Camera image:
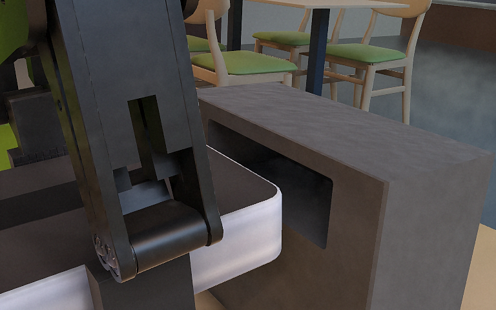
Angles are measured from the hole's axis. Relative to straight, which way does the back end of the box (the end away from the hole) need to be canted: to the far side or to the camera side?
Camera side
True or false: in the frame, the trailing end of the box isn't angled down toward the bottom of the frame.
False
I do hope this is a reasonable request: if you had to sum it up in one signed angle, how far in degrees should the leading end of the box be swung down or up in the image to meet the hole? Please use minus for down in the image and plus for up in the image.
-4.4°
